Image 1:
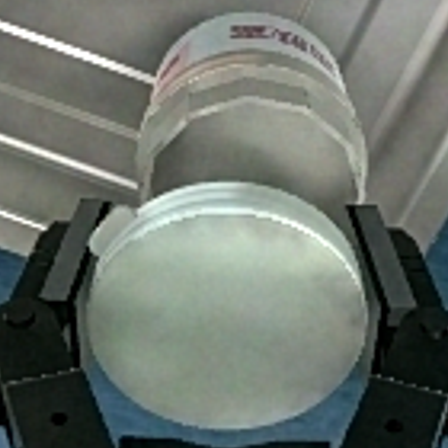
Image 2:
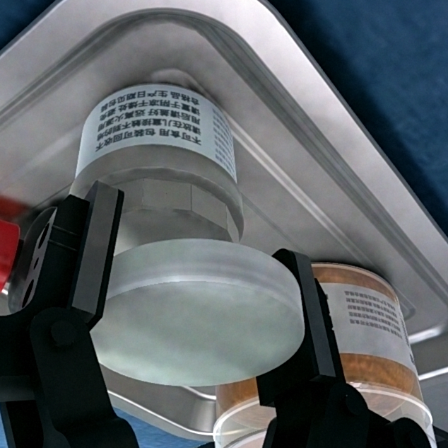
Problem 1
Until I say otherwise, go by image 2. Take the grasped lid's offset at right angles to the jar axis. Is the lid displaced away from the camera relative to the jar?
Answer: No
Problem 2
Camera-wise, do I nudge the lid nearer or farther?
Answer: farther
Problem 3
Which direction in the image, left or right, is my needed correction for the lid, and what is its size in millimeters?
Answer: Left, 10 mm
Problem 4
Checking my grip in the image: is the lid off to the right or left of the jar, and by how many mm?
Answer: Right, 10 mm
